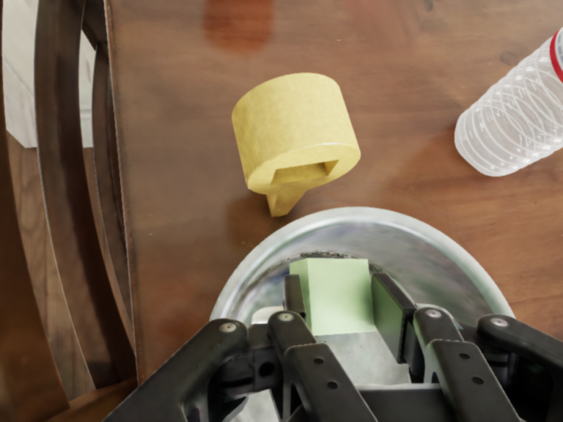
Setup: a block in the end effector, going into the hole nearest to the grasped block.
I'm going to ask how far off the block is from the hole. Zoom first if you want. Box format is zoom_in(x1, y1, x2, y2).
zoom_in(150, 80, 420, 350)
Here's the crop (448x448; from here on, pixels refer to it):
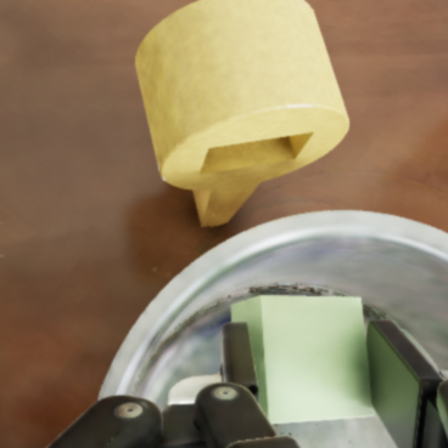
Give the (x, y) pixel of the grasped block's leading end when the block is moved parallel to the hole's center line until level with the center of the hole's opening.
(253, 151)
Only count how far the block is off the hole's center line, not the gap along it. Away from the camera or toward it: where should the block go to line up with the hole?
Away from it
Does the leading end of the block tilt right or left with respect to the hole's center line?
Right
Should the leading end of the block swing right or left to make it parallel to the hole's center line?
Left
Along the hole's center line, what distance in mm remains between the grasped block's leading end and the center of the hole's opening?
46.6 mm
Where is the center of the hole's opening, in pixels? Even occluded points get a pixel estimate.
(254, 153)
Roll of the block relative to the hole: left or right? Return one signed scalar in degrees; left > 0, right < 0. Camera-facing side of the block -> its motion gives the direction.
-13
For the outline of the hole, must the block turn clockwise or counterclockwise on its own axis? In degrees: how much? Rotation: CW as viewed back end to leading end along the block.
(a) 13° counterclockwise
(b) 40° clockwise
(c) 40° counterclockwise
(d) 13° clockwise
a
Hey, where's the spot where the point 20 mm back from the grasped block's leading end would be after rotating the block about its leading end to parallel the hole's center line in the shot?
(314, 372)
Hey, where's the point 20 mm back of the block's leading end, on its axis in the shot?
(300, 374)
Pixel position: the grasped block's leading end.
(295, 301)
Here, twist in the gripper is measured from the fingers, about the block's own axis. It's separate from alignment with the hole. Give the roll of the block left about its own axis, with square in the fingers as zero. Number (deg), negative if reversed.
-20
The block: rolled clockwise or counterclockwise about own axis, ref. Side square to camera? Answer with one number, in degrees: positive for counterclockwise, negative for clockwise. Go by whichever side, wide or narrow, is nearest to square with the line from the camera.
-31
